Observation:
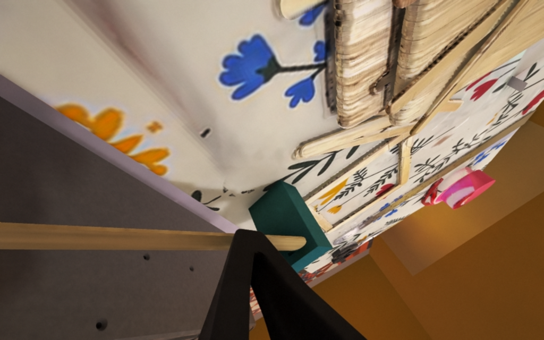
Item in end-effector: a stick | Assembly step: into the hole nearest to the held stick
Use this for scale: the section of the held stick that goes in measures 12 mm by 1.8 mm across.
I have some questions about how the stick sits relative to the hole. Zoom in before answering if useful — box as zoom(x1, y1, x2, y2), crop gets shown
zoom(240, 180, 340, 280)
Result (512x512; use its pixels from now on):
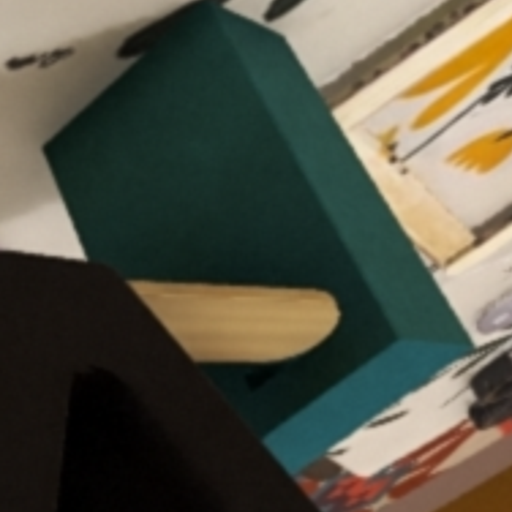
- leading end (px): (327, 326)
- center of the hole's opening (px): (284, 355)
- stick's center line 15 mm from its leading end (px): (225, 324)
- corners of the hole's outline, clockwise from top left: (242, 374), (317, 317), (327, 336), (251, 392)
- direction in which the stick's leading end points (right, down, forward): [0.84, 0.19, 0.51]
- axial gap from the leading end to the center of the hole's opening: 2 mm
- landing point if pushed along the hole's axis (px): (336, 327)
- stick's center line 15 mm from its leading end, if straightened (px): (259, 319)
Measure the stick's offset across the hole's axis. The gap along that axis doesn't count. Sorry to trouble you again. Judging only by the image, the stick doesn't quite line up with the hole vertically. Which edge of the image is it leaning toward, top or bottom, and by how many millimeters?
Top, 4 mm
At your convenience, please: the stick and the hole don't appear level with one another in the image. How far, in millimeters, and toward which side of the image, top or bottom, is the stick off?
Toward the top, 4 mm
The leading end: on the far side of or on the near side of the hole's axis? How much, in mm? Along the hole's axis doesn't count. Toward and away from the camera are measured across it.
near side, 7 mm
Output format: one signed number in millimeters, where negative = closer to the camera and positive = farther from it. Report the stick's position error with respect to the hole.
-7
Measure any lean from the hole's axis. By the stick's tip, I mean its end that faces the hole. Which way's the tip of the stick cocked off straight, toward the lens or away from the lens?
Toward
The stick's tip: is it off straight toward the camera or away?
Toward, by 20°.
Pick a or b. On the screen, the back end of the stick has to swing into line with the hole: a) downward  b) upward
b
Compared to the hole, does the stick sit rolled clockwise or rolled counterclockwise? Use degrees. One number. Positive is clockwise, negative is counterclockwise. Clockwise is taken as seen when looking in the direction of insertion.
-1
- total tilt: 20°
